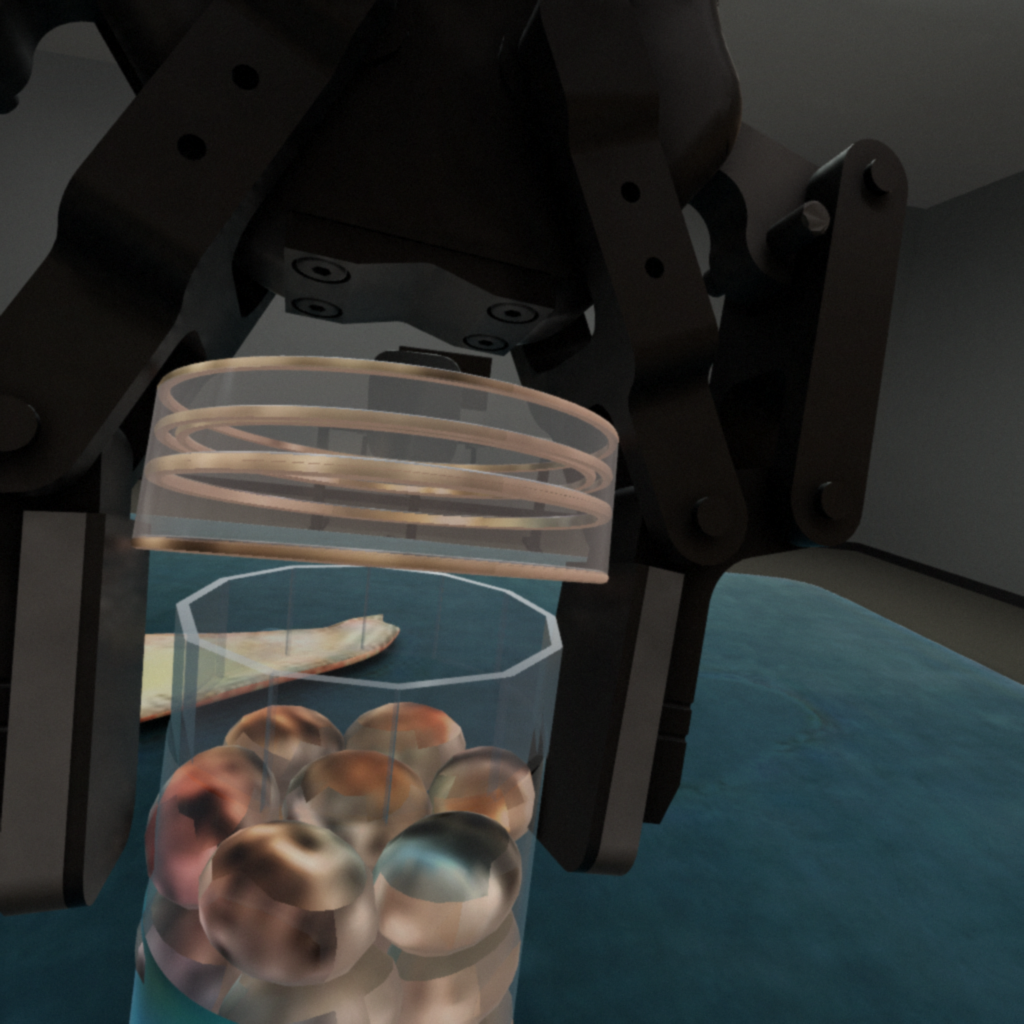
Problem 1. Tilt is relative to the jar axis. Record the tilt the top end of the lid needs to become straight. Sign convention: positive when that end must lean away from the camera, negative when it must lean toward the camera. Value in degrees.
-14°
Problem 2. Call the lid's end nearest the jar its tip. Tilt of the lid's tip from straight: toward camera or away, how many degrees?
Toward, 14°
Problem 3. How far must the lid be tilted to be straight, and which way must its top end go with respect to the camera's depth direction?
14 degrees, top end toward the camera
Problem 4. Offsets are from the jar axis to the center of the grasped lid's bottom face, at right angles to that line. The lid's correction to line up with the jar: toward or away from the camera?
Away
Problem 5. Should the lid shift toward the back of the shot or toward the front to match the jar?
Toward the back
